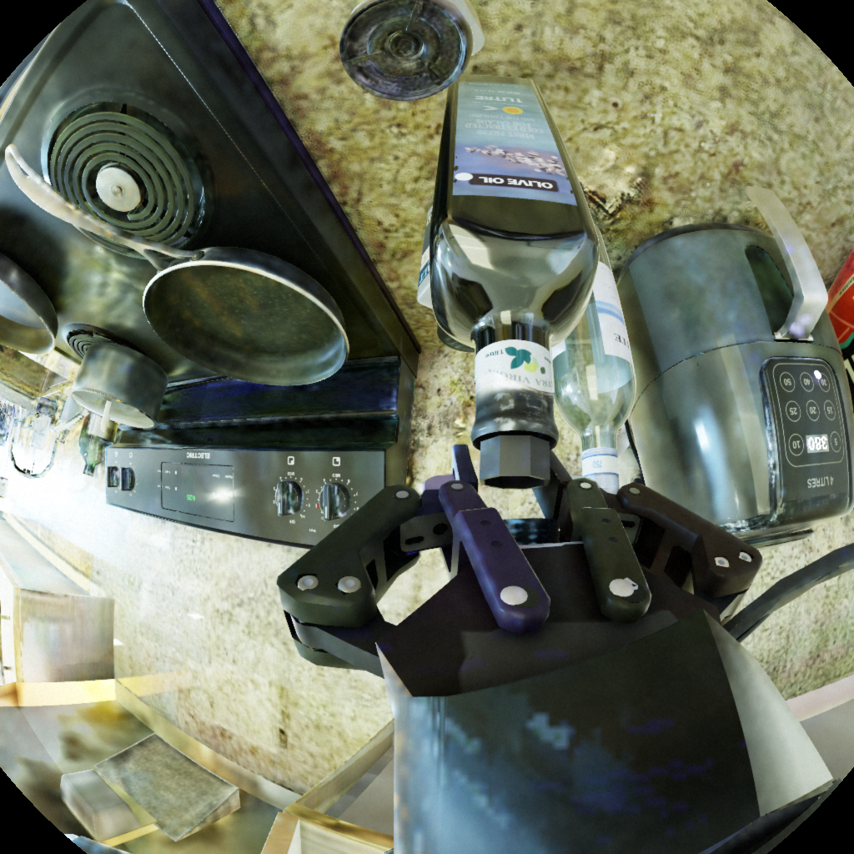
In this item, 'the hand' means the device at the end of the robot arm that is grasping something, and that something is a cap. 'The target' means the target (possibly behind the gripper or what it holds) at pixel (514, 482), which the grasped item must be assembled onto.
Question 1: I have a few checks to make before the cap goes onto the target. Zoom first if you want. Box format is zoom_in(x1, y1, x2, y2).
zoom_in(460, 440, 580, 560)
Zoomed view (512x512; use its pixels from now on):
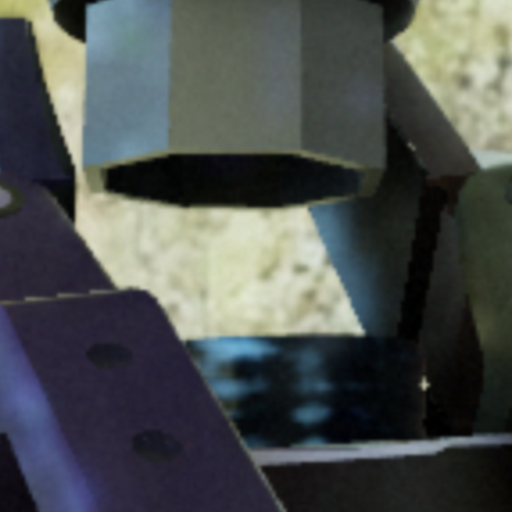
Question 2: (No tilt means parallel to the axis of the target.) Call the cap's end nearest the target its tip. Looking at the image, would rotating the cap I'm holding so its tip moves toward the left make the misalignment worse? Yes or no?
Yes
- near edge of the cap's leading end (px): (238, 335)
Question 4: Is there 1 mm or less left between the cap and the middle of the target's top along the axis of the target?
no
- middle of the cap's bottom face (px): (236, 358)
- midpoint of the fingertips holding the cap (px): (172, 105)
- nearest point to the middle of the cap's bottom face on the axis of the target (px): (227, 351)
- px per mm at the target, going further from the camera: 2.4
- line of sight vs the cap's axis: 84°
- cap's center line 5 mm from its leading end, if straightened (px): (234, 415)
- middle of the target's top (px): (232, 182)
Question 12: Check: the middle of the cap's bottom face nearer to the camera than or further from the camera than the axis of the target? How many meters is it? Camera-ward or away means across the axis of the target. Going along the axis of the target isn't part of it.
further, 0.0053 m
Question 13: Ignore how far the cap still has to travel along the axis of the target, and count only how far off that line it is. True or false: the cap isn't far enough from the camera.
False
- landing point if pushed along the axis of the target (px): (241, 194)
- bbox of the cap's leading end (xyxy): [50, 333, 422, 377]
